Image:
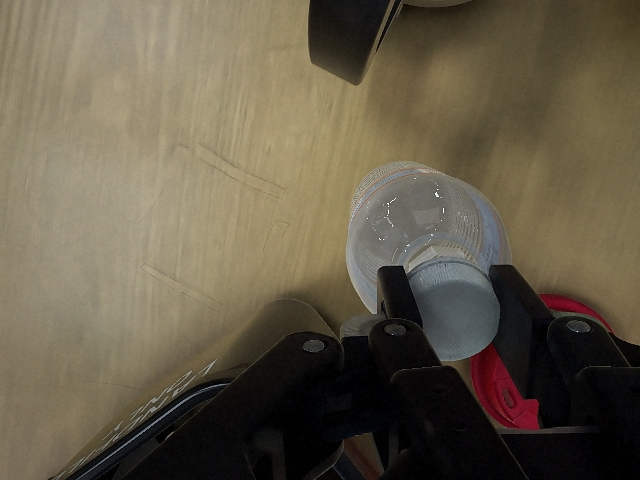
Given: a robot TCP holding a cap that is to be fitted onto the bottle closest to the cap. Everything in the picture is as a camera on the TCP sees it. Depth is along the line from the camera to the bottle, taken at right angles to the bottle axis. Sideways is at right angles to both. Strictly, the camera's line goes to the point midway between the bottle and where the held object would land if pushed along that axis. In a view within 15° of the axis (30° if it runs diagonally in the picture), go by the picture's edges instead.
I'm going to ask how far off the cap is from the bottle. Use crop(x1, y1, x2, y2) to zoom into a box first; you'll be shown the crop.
crop(380, 220, 530, 370)
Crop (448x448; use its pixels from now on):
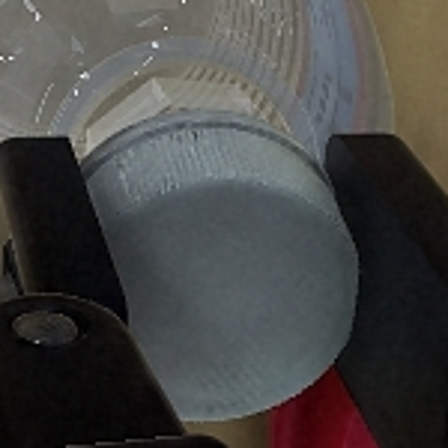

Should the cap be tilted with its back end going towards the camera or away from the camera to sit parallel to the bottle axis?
towards

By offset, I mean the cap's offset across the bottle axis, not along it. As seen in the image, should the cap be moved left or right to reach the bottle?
Right

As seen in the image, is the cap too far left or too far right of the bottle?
Too far left
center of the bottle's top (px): [194, 197]
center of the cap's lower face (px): [191, 237]
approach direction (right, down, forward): [0.07, -0.18, 0.98]
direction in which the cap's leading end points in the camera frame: [0.01, -0.43, 0.90]
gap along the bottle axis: 11 mm
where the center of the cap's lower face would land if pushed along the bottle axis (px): [175, 207]
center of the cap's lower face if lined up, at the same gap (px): [212, 227]
